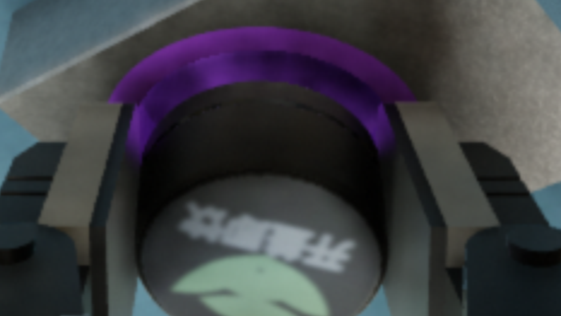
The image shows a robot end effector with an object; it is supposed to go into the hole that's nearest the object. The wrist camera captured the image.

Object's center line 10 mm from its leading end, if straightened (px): [259, 240]
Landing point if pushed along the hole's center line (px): [261, 142]

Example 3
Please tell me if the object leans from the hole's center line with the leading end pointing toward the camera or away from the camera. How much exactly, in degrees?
9° away

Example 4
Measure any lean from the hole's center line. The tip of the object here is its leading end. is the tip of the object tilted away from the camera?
yes
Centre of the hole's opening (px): [262, 142]
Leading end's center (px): [260, 173]
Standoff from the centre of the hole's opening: 0.5 cm
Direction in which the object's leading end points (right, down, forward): [0.06, -0.52, 0.86]
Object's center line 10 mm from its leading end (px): [260, 232]
